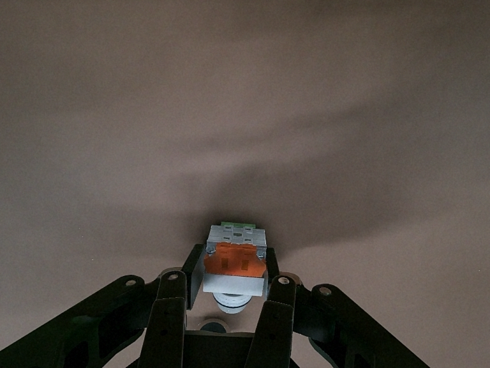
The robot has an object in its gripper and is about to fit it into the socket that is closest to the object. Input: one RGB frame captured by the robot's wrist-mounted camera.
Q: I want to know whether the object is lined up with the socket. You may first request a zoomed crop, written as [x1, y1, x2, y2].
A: [130, 178, 320, 368]
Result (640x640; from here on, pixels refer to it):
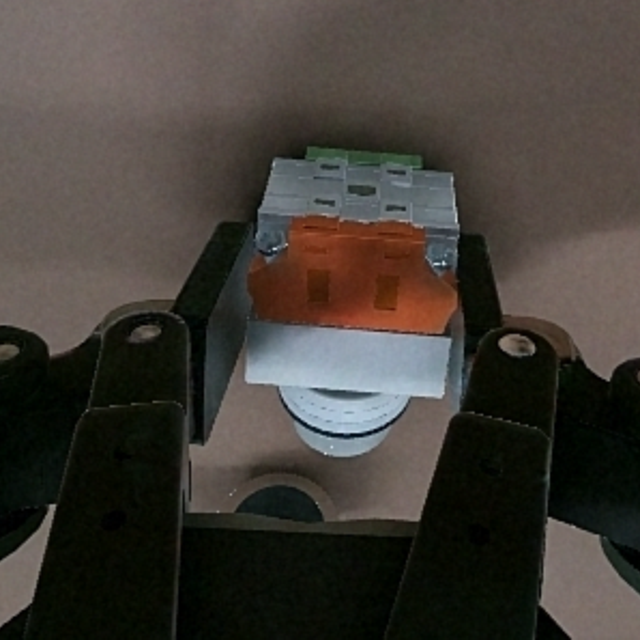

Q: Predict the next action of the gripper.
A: Move the object 1.29 cm left and 0.20 cm towards the camera. Then slide it straight in.

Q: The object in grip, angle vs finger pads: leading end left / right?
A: left
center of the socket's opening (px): (276, 530)
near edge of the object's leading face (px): (342, 458)
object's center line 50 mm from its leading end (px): (359, 212)
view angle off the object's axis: 42 deg
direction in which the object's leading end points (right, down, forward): [-0.08, 0.93, 0.36]
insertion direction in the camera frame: [-0.07, 0.93, 0.36]
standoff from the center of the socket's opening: 3.24 cm
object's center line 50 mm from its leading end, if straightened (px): (356, 213)
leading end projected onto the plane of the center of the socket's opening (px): (334, 521)
